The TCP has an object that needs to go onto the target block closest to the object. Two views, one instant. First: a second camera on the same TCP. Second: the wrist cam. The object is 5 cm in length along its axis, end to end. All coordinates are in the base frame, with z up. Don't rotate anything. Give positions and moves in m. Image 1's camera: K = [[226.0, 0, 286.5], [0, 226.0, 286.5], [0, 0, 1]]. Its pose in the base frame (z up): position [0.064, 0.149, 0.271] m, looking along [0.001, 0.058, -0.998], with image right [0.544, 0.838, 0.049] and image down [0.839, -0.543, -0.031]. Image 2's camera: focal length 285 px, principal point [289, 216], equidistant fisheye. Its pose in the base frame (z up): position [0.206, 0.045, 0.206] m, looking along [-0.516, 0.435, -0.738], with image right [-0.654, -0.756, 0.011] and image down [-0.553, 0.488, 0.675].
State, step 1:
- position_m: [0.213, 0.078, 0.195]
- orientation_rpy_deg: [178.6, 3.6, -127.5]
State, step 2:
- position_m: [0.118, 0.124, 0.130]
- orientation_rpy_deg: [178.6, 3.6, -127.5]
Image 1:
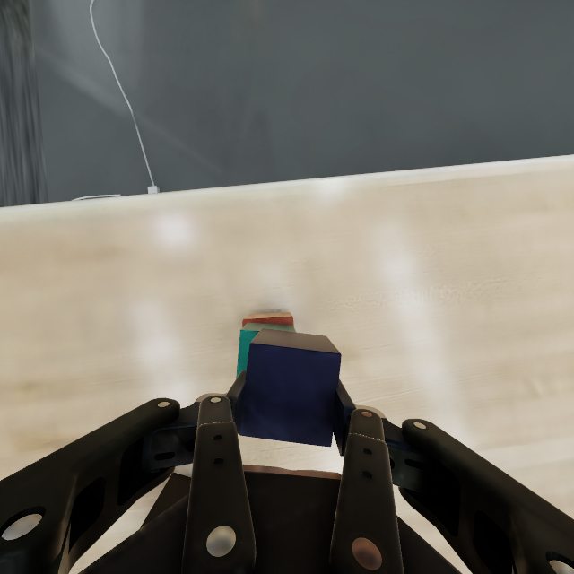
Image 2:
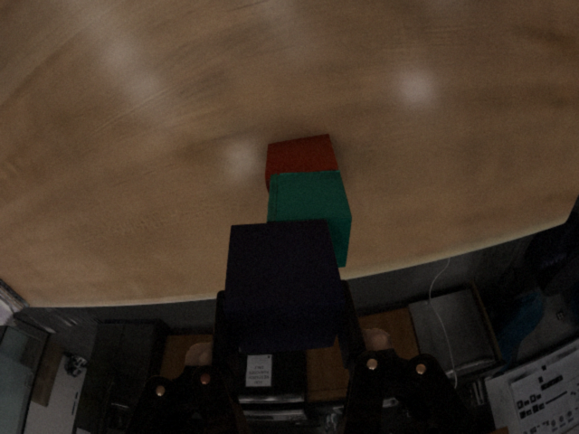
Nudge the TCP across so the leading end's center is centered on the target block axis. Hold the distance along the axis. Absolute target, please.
[0.107, 0.111, 0.130]
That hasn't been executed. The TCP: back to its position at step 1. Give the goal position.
[0.213, 0.078, 0.195]
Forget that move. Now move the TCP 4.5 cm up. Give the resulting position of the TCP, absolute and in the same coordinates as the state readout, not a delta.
[0.118, 0.124, 0.175]
